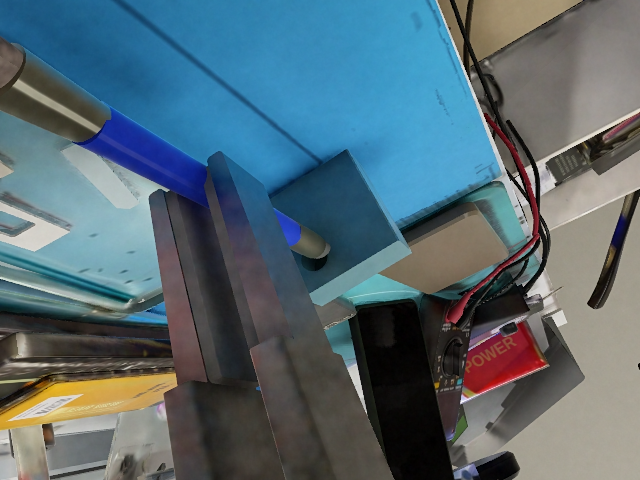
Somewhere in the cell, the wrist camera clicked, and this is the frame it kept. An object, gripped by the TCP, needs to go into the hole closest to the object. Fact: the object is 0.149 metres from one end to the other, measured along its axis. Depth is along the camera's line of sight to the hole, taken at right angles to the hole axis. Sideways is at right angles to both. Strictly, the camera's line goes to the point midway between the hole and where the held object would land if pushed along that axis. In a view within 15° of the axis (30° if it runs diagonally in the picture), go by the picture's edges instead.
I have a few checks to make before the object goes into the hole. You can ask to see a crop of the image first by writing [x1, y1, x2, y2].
[260, 210, 360, 310]
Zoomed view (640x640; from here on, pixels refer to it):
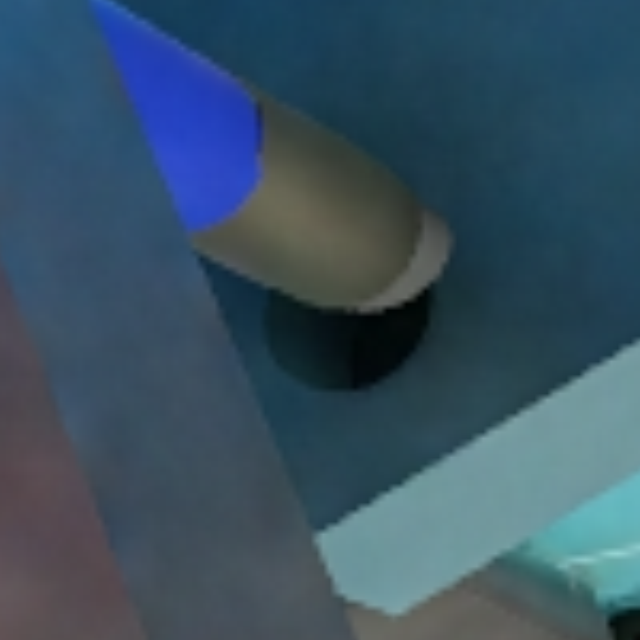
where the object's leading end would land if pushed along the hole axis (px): (406, 269)
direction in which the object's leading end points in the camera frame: [0.37, 0.22, 0.90]
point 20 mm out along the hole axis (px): (203, 232)
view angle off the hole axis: 26 deg
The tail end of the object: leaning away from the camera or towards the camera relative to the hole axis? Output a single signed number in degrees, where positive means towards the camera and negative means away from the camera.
1
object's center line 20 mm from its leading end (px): (245, 180)
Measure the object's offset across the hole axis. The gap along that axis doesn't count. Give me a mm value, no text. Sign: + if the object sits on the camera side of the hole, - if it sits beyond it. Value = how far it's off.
2.1
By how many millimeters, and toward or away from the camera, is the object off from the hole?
2.1 mm toward the camera.
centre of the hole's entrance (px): (347, 309)
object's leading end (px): (385, 257)
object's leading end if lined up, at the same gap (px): (325, 297)
